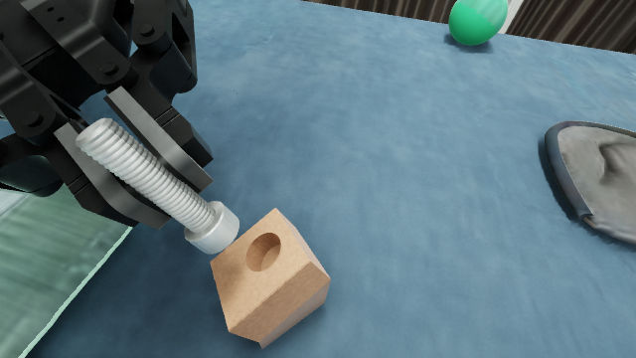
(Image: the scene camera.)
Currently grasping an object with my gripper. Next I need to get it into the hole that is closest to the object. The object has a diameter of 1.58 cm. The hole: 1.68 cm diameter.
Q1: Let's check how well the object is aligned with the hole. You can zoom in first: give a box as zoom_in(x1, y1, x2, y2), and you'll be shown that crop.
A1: zoom_in(30, 48, 340, 358)
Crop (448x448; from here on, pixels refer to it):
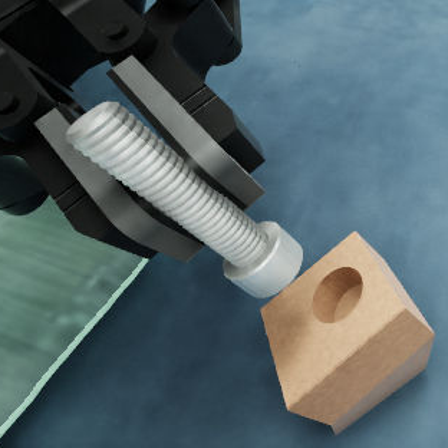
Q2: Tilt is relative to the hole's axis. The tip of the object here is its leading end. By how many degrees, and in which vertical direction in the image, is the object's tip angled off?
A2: 3° down
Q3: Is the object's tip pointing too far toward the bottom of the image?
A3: Yes
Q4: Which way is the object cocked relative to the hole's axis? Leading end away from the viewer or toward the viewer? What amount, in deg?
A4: 1° away
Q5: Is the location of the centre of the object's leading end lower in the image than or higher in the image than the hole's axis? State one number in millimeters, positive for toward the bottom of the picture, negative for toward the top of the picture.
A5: 4
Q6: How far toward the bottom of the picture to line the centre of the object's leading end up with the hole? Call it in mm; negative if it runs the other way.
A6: -4
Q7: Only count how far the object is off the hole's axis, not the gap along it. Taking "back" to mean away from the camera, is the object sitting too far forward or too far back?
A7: too far back
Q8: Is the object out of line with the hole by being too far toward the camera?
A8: No
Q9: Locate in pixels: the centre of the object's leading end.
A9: (277, 269)
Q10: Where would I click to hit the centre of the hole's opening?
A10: (337, 293)
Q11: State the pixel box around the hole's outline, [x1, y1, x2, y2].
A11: [311, 266, 362, 323]
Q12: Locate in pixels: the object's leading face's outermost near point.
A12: (294, 282)
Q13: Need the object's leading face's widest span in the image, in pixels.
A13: 69
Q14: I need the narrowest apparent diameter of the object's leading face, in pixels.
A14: 40
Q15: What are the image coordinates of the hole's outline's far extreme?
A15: (320, 282)
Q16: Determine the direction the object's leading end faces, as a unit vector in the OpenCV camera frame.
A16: [0.39, 0.64, 0.67]
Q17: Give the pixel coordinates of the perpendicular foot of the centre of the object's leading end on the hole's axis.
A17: (289, 258)
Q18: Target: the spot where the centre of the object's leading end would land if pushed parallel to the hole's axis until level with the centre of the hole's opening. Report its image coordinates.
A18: (326, 304)
